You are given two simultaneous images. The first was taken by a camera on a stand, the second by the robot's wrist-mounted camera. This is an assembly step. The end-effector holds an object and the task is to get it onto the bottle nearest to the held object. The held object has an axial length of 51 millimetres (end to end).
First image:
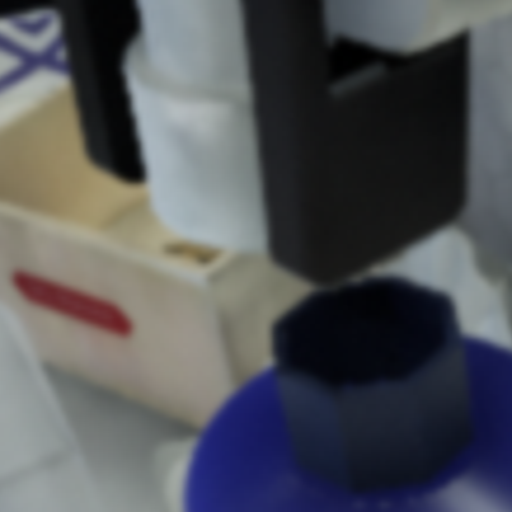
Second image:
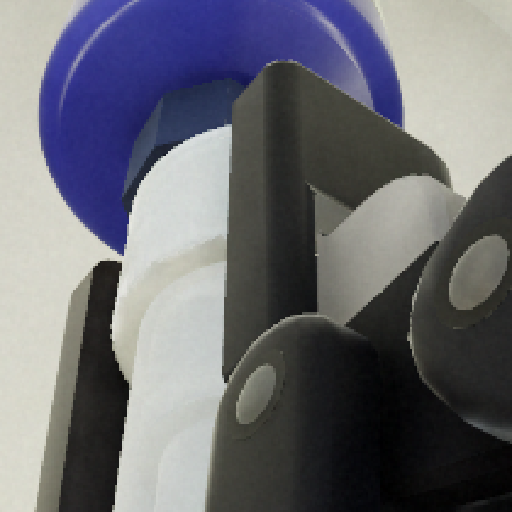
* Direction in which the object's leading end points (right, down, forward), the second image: [0.02, -0.57, 0.82]
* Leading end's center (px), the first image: (280,178)
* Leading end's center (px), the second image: (263,234)
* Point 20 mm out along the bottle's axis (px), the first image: (336,178)
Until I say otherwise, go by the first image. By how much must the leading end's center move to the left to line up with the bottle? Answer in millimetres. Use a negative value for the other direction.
-5.7
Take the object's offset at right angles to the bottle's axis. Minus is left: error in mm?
-5.7 mm
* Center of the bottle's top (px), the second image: (212,211)
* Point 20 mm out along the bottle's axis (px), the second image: (204,313)
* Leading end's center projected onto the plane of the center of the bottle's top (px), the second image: (264,156)
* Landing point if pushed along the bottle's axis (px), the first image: (306,299)
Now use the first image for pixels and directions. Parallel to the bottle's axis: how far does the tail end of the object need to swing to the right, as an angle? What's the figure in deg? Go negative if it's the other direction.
-4.4
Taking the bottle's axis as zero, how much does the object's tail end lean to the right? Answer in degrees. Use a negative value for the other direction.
4.4
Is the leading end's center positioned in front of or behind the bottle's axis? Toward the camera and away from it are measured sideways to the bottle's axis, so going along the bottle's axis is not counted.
Behind
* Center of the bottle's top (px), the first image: (365,332)
